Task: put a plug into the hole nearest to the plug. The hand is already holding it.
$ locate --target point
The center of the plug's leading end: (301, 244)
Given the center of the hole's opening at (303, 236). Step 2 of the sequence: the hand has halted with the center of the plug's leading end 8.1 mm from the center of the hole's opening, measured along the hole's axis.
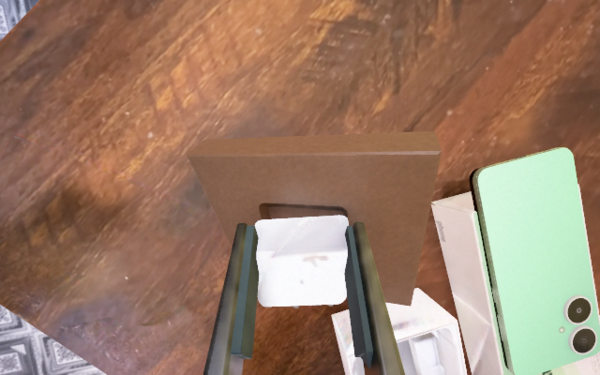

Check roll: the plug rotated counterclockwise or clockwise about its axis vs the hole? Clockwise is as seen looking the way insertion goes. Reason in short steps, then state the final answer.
Across its leading end, its midline runs from (258, 247) to (345, 242)
Matched to the hole, that would run from (259, 248) to (345, 240)
So it's rolled about 4° clockwise
=> Clockwise
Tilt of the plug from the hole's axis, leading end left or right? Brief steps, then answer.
Leading end at (301, 244)
20 mm back along its center line: (301, 279)
If it were straight, that would be at (290, 278)
The difference has a component of 10.3 px right
At about 2.2 px/mm, that's 10.3 / 2.2 = 4.7 mm
Its back end leans asin(4.7 / 20) = 14° that way, so its leading end points left
=> Left
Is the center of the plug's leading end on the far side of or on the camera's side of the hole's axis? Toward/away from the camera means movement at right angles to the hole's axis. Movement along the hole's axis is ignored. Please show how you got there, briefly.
Leading end at (301, 244), hole at (303, 236)
Gap along the axis ≈ 8.1 mm
Pushed straight in, it lands at (305, 233)
Its miss has a component of 3.2 px towards the camera
Scale that way ≈ 1.18 px/mm
Offset = 3.2 / 1.18 = 2.7 mm
=> Camera's side
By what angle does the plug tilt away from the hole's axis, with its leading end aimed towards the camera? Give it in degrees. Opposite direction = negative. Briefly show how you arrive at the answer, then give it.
Leading end at (301, 244)
20 mm back along its center line: (301, 279)
If it were straight, that would be at (290, 278)
The difference has a component of 1.3 px towards the camera
At about 1.16 px/mm, that's 1.3 / 1.16 = 1.1 mm
Its back end leans asin(1.1 / 20) = 3° that way, so its leading end points away from the camera
=> -3
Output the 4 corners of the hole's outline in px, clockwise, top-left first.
(252, 202), (346, 206), (350, 267), (272, 257)
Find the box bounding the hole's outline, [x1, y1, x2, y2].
[252, 202, 350, 267]
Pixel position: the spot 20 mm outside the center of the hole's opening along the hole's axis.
(294, 266)
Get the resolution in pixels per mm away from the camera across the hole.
1.2
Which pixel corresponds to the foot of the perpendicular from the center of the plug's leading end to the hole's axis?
(300, 247)
